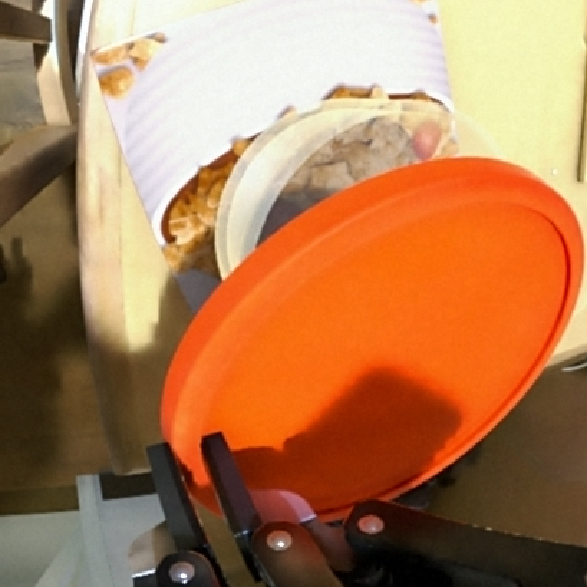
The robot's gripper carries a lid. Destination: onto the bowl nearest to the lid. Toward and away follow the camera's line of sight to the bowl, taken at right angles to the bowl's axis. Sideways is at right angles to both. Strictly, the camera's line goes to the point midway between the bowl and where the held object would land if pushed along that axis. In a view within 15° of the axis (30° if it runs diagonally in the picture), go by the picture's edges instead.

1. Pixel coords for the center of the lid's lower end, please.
(399, 375)
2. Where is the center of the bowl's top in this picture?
(403, 269)
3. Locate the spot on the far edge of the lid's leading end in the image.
(481, 414)
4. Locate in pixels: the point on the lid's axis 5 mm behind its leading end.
(407, 385)
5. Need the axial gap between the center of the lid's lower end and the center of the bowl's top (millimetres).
54.3 mm
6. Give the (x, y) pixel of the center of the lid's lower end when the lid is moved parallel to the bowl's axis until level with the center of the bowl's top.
(328, 306)
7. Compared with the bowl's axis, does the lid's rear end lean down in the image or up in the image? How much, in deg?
Down, 9 degrees
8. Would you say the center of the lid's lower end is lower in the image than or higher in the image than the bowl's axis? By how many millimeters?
Lower, 33.0 mm
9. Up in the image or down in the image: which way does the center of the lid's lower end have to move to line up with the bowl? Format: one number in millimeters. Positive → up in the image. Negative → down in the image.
33.0
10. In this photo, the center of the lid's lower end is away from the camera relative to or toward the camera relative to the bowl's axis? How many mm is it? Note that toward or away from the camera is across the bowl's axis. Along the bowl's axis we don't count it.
Toward, 19.7 mm
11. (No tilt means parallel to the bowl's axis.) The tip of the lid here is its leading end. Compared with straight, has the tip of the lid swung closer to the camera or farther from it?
closer
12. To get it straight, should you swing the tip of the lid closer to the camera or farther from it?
farther
